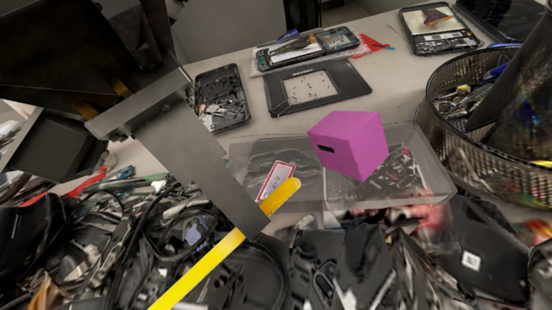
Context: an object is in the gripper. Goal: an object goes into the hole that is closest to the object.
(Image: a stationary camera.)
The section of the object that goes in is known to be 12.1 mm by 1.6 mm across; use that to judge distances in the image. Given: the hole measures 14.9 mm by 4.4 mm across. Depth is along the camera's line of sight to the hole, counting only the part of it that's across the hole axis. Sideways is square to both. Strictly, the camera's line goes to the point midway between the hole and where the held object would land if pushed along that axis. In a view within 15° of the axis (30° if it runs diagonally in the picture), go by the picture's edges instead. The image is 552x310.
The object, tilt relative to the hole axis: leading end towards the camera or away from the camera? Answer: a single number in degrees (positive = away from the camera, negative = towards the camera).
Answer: -1
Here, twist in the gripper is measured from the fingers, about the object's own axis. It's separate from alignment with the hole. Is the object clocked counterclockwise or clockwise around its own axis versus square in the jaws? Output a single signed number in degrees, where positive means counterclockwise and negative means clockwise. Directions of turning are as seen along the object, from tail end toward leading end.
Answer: -27
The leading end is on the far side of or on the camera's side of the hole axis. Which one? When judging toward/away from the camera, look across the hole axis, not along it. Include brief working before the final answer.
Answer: Leading end at [298, 178], hole at [325, 148]
Gap along the axis ≈ 28.6 mm
Pushed straight in, it lands at [326, 152]
Its miss has a component of 2.1 px away from the camera
Scale that way ≈ 0.68 px/mm
Offset = 2.1 / 0.68 = 3.1 mm
Final answer: Far side
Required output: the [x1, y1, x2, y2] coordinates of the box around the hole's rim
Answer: [318, 144, 333, 152]
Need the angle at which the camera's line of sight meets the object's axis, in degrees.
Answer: 75
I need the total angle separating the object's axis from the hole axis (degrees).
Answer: 2
